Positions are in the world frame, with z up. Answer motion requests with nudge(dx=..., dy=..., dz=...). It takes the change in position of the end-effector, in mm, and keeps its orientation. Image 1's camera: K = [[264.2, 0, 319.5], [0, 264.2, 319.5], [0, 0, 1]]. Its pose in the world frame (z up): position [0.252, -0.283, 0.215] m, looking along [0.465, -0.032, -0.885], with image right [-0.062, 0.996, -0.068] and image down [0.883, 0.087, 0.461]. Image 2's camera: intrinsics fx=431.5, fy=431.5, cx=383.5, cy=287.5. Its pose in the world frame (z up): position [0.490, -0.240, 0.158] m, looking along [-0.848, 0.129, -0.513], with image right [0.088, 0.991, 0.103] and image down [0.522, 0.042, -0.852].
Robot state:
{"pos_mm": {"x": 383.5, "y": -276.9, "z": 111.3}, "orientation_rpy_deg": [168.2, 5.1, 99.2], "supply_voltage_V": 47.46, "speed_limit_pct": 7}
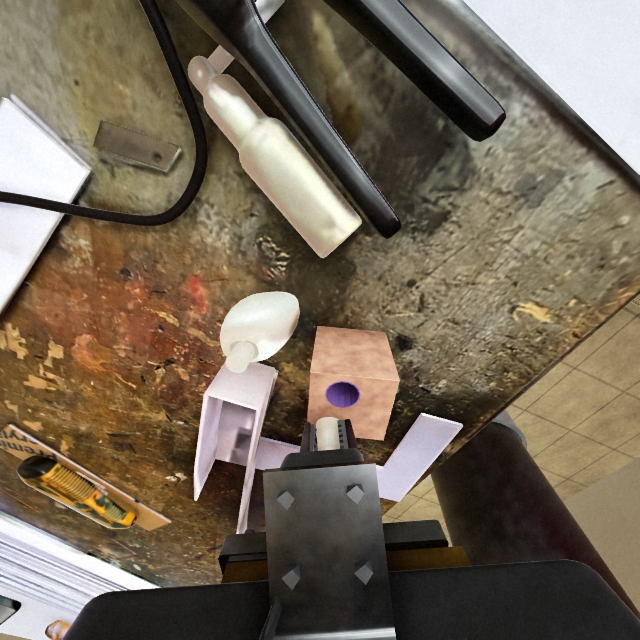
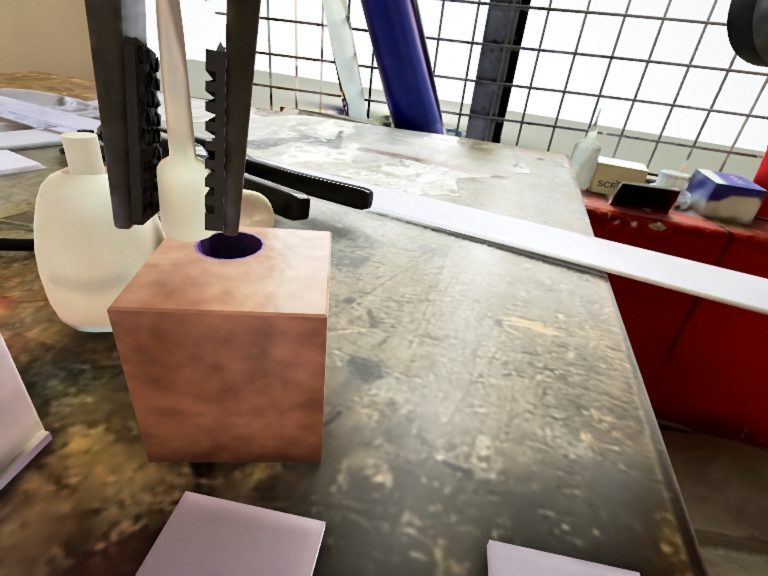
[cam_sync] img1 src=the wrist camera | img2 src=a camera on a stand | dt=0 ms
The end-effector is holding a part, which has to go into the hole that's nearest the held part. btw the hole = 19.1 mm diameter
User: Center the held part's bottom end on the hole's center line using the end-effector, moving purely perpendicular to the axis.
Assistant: nudge(dx=-12.0, dy=7.3, dz=0.0)

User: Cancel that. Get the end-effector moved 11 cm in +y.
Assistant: nudge(dx=0.0, dy=110.0, dz=0.0)
